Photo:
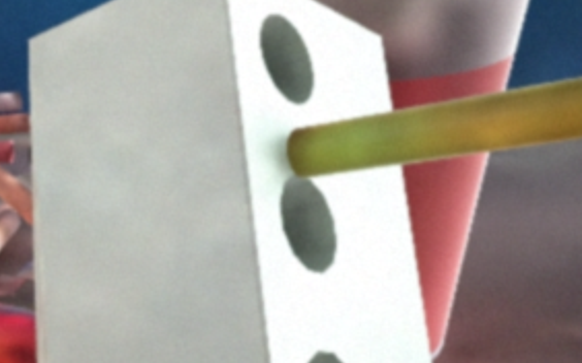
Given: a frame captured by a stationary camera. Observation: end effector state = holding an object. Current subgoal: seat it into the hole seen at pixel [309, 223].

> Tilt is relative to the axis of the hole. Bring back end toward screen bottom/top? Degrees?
Toward screen top, 7.5°

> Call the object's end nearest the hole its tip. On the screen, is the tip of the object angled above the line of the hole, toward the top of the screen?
Yes

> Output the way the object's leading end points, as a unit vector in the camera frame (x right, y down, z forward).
[-0.79, 0.12, 0.60]

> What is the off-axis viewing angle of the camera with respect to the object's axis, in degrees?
60.0°

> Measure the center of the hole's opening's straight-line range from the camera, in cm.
13.4 cm

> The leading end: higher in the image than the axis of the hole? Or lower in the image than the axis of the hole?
Higher

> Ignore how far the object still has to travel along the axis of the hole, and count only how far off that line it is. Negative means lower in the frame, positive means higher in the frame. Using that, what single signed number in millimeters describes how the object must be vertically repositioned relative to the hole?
-8.1 mm

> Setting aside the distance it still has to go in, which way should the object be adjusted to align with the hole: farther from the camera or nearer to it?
Nearer

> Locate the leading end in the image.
(300, 153)

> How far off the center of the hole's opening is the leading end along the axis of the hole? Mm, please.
0.6 mm

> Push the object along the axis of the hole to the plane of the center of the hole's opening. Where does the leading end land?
(295, 155)
